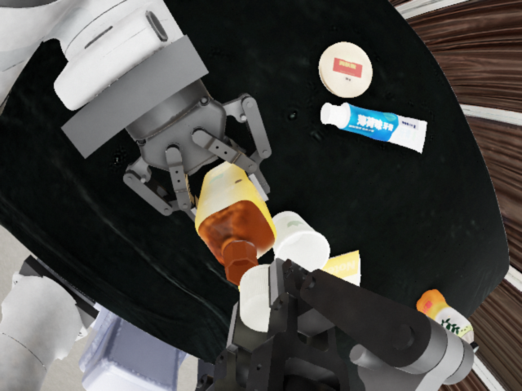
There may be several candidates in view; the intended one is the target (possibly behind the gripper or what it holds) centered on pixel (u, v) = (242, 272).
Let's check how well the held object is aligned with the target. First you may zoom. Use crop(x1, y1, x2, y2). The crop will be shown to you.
crop(200, 200, 340, 340)
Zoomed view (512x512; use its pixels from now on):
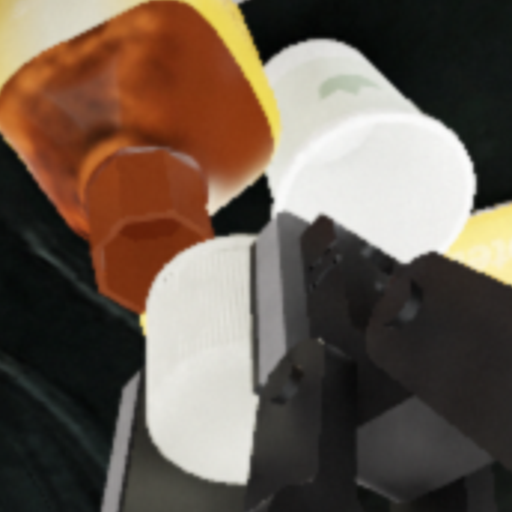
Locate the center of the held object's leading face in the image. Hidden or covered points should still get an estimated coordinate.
[238, 308]
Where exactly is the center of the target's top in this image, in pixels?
[155, 263]
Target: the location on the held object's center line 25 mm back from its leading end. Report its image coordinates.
[251, 419]
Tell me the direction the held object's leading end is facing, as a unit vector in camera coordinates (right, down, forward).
[-0.06, -0.34, 0.94]
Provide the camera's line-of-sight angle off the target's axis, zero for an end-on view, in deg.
36.0°
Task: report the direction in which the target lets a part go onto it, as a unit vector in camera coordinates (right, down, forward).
[-0.14, -0.33, 0.93]
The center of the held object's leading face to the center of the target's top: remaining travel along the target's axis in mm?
20.3 mm
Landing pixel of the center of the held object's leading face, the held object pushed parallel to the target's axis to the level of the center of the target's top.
[220, 238]
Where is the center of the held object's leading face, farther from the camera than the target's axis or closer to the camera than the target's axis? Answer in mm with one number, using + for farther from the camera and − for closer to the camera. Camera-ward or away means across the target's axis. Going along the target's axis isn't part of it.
-2.9
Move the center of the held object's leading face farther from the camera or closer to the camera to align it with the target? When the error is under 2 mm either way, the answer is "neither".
Farther
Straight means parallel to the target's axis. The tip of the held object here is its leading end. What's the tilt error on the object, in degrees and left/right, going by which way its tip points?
4.7° right
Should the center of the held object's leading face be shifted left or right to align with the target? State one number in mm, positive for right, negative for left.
-12.1
